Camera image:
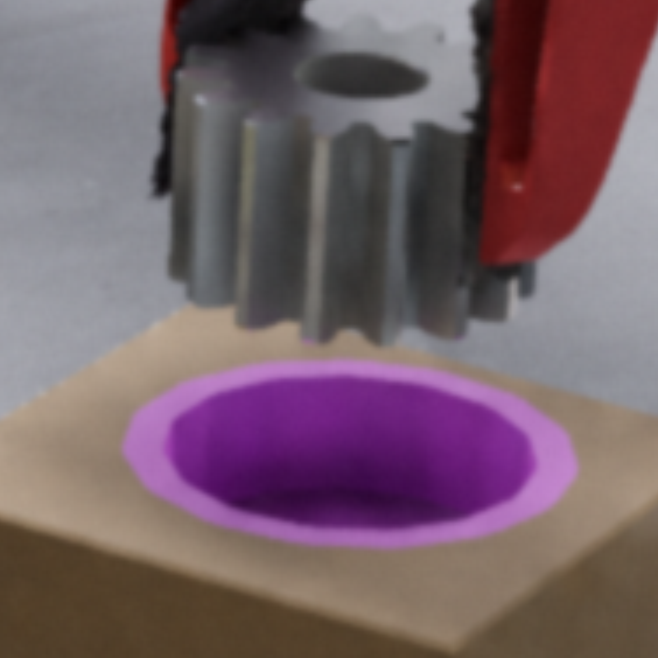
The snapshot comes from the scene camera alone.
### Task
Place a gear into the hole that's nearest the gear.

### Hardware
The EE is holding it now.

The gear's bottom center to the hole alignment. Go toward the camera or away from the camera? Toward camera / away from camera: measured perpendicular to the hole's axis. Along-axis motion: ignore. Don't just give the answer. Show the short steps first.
Bottom at [350, 279], hole at [350, 450]
Gap along the axis ≈ 24.9 mm
Pushed straight in, it lands at [341, 475]
Its miss has a component of 24.7 px toward the camera
Scale that way ≈ 3.51 px/mm
Offset = 24.7 / 3.51 = 7.0 mm
Answer: Away

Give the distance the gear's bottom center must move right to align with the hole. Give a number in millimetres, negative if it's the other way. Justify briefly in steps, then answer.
Bottom at [350, 279], hole at [350, 450]
Gap along the axis ≈ 24.9 mm
Pushed straight in, it lands at [341, 475]
Its miss has a component of 8.1 px left
Scale that way ≈ 8.51 px/mm
Offset = 8.1 / 8.51 = 1.0 mm
Answer: 1.0
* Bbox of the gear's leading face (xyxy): [167, 213, 532, 348]
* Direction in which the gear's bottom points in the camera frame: [-0.04, 0.91, 0.41]
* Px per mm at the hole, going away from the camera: 3.5
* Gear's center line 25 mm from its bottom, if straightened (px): [361, 76]
